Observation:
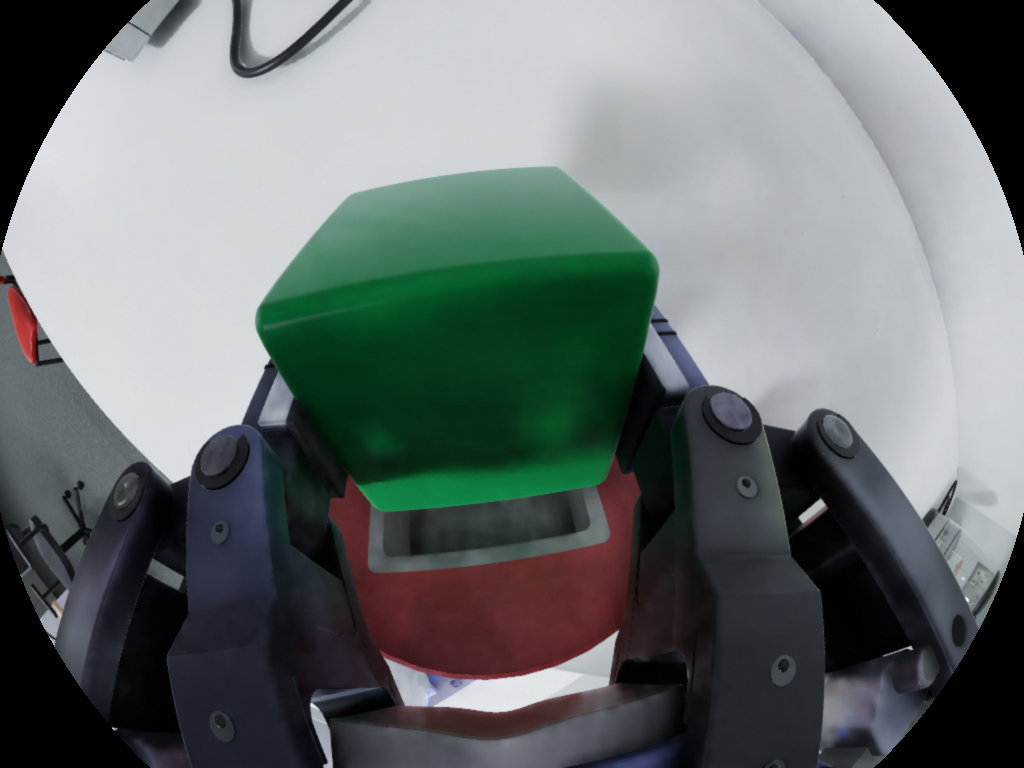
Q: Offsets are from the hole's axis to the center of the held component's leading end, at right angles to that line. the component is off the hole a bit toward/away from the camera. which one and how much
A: away, 3 mm
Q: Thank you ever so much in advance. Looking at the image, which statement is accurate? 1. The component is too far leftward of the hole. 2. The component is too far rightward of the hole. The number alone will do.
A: 2
